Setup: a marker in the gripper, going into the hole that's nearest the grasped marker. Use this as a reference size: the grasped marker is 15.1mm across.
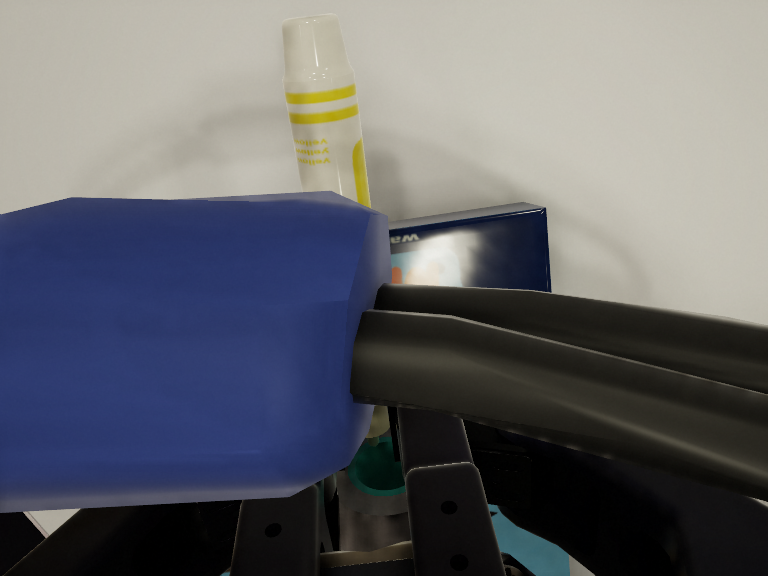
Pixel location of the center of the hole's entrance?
(387, 464)
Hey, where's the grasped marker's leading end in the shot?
(373, 445)
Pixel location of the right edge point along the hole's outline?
(419, 459)
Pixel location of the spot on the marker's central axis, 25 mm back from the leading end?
(363, 373)
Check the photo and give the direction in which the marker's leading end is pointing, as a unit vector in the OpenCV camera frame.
[0.11, 0.88, 0.45]
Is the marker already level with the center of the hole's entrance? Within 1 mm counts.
Yes
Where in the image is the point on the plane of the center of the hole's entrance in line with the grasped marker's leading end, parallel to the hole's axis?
(374, 445)
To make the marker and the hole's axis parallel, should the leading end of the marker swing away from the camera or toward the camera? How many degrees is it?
Away, 1°
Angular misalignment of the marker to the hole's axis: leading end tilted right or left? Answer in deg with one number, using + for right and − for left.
0
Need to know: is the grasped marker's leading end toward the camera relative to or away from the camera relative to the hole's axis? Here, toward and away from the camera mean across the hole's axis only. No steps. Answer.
Away
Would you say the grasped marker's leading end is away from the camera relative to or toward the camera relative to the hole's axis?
Away
